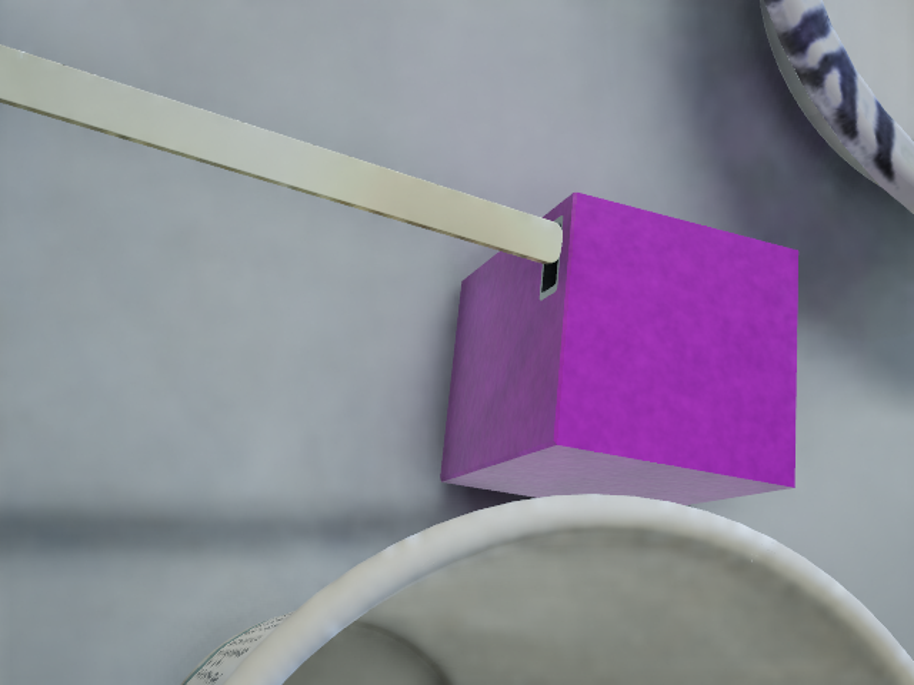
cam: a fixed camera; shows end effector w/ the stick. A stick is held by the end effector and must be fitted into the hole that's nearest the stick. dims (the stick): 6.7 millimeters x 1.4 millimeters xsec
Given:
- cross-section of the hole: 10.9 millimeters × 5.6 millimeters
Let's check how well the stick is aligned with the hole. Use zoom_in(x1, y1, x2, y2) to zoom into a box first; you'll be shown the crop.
zoom_in(400, 70, 670, 340)
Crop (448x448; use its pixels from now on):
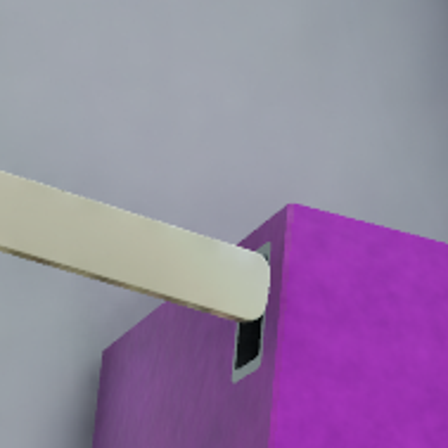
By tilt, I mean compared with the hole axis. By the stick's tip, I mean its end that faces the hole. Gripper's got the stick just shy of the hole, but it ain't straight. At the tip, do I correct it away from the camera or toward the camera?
Toward
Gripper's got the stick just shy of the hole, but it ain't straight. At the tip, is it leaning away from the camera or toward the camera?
Away
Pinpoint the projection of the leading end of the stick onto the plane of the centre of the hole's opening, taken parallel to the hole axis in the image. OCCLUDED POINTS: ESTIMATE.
(294, 299)
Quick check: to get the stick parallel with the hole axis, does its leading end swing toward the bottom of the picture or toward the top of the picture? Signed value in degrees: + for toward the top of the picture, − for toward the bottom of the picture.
+3
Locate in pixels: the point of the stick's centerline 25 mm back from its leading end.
(27, 219)
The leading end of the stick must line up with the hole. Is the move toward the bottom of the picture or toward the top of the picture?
down
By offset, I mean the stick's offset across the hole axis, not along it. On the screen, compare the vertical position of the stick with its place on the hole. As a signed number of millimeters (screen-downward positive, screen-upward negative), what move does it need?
+2 mm
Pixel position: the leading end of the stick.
(265, 292)
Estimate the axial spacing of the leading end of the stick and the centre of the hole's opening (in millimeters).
3 mm
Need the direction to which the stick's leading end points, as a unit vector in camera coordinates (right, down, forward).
[0.87, 0.22, 0.44]
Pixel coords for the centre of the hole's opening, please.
(251, 312)
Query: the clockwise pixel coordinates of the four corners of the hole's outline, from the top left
(243, 270), (267, 252), (259, 356), (234, 371)
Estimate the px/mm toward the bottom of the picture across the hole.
10.1
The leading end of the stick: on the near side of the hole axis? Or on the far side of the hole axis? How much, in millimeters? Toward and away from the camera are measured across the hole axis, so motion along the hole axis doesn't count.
near side, 10 mm
